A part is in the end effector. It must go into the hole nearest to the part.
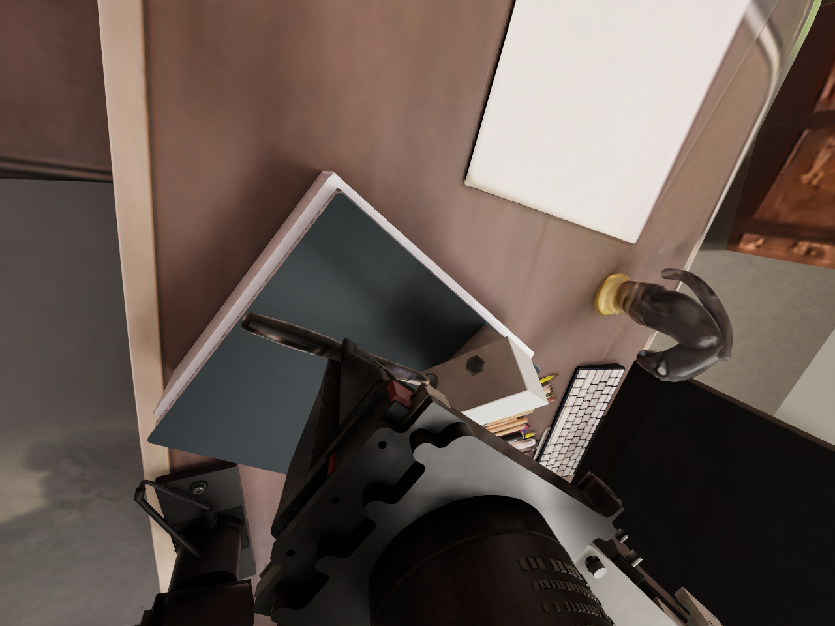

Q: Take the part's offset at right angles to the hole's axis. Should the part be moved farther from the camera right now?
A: Yes
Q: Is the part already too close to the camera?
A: Yes
